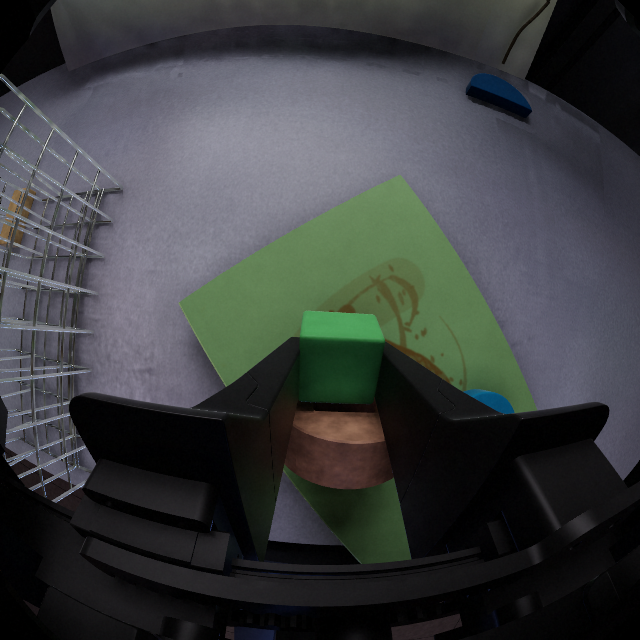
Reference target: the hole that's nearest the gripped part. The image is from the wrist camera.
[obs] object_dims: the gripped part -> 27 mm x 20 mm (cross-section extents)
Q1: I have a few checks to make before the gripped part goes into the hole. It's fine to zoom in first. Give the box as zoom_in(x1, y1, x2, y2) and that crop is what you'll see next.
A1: zoom_in(240, 270, 440, 470)
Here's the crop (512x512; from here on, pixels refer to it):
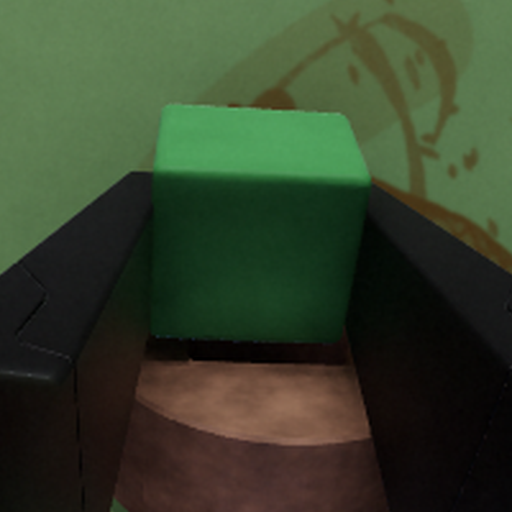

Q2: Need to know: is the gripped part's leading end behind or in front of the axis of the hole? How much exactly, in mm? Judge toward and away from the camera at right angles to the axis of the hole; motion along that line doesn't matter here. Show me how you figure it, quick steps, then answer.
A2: Leading end at (243, 300), hole at (277, 329)
Gap along the axis ≈ 6.2 mm
Pushed straight in, it lands at (239, 337)
Its miss has a component of 10.9 px toward the viewer
Scale that way ≈ 3.12 px/mm
Offset = 10.9 / 3.12 = 3.5 mm
So: In front, 3.5 mm

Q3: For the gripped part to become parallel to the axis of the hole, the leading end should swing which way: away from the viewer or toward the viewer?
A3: Toward

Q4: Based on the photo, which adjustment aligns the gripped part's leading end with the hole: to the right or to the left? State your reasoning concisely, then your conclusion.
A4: Leading end at (243, 300), hole at (277, 329)
Gap along the axis ≈ 6.2 mm
Pushed straight in, it lands at (239, 337)
Its miss has a component of 37.0 px to the left
Scale that way ≈ 6.53 px/mm
Offset = 37.0 / 6.53 = 5.7 mm
So: Right

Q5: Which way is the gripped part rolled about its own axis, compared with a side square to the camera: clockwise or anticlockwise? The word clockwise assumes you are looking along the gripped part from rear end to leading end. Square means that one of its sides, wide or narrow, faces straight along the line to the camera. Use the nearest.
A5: Anticlockwise
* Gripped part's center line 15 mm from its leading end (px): (252, 214)
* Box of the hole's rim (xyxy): [187, 296, 378, 365]
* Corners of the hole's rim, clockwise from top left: (189, 296), (352, 302), (378, 365), (187, 360)
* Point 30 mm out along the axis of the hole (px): (297, 143)
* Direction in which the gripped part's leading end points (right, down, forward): [-0.06, 0.91, 0.42]
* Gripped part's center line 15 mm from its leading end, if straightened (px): (251, 205)
